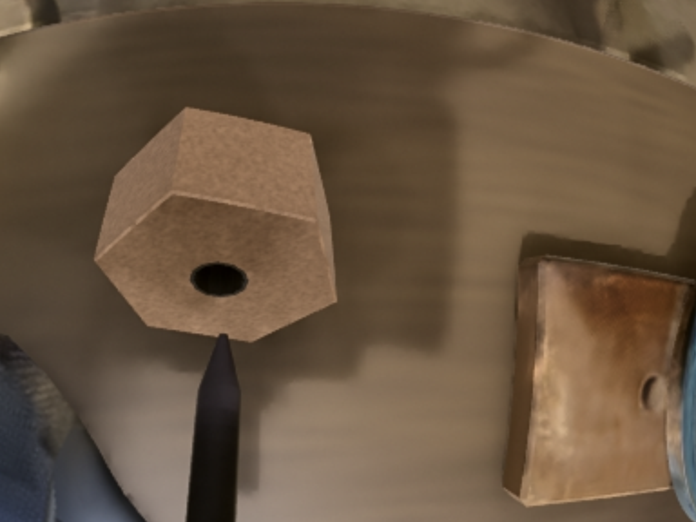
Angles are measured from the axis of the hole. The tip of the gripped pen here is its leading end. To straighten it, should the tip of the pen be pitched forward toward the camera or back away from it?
The tip should be pitched back away from the camera.
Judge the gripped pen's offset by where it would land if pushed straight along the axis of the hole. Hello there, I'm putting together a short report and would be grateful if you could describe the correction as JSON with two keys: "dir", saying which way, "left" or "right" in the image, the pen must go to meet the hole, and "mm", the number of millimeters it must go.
{"dir": "left", "mm": 1.7}
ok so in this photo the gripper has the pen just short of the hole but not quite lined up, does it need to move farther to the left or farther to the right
farther to the left
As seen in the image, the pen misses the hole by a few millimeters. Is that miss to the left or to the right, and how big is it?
To the right, 1.7 mm
